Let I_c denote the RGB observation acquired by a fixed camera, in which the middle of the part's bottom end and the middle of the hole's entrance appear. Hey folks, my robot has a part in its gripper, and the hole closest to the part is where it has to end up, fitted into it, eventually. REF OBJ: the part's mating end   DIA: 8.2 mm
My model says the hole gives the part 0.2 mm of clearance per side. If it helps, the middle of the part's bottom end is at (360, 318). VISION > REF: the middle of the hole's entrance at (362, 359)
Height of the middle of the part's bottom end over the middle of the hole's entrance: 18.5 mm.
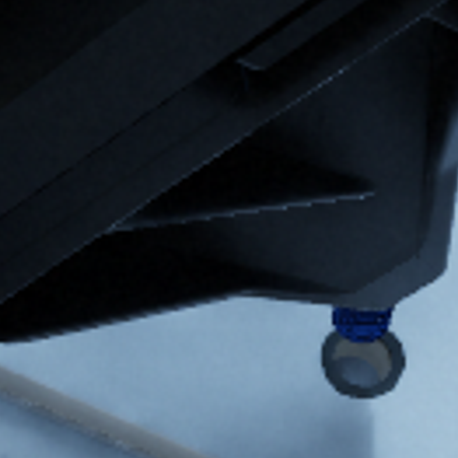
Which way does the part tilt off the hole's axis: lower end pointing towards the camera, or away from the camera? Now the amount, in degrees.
Can't tell exactly from this view: somewhere between 20° towards and 18° away. A closer look or another angle would help.
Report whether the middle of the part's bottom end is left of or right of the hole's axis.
left
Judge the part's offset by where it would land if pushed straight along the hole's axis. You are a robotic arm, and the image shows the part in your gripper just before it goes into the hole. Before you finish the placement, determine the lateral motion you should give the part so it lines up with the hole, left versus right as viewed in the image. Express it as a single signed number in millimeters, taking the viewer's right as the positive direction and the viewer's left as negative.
+2.6 mm
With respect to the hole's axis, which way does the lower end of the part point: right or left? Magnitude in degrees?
Can't tell exactly from this view: somewhere between 6° left and 31° right. I'd look again from closer, or from another side.
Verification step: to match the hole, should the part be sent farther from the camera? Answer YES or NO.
YES
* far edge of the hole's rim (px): (373, 334)
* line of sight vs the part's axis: 29°
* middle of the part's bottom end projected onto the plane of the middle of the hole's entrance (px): (340, 365)
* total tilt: 6°
